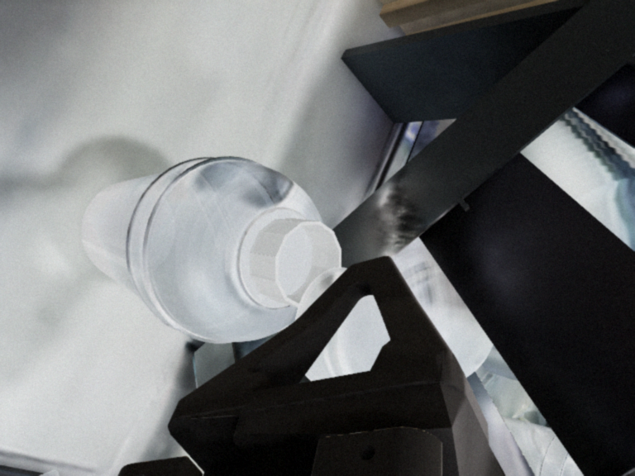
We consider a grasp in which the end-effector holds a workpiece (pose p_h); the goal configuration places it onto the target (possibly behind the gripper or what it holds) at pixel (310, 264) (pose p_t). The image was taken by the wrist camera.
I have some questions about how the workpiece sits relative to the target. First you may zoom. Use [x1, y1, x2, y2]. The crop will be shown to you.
[110, 170, 400, 460]
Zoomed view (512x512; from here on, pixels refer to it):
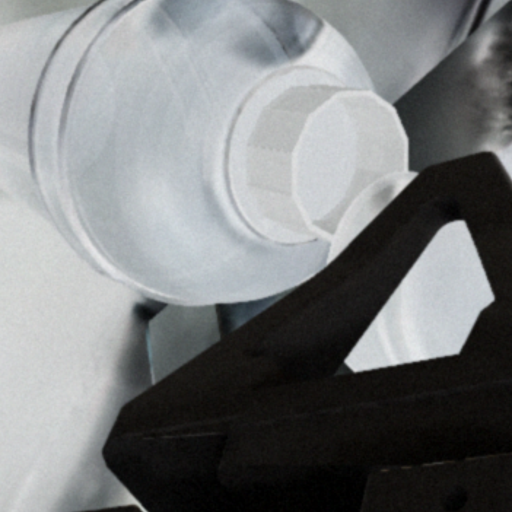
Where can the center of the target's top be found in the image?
(353, 166)
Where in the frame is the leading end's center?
(401, 276)
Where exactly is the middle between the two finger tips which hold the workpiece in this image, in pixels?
(505, 250)
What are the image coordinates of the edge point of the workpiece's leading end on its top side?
(420, 172)
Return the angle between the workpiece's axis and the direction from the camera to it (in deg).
48.7 degrees
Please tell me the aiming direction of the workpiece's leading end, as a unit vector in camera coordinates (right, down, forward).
[-0.71, -0.03, 0.70]
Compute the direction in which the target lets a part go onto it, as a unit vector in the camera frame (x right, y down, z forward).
[-0.66, -0.09, 0.75]
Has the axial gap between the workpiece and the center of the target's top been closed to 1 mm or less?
No
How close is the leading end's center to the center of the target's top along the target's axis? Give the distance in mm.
30.1 mm
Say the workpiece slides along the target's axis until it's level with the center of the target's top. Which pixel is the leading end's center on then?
(309, 247)
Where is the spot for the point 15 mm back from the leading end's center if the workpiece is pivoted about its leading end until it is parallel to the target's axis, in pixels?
(455, 293)
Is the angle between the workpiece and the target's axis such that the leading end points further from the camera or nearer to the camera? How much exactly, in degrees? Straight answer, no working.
Nearer, 3.0 degrees
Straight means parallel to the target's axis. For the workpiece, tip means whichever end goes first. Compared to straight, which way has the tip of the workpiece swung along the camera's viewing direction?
Toward the camera
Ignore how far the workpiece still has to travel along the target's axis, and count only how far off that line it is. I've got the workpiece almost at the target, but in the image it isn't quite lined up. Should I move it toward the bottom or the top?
top
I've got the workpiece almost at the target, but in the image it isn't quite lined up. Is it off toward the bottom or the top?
bottom
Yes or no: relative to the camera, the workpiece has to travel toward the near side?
No
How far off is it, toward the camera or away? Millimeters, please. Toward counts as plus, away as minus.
+6.8 mm
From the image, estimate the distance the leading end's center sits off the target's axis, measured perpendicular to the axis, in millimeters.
21.4 mm
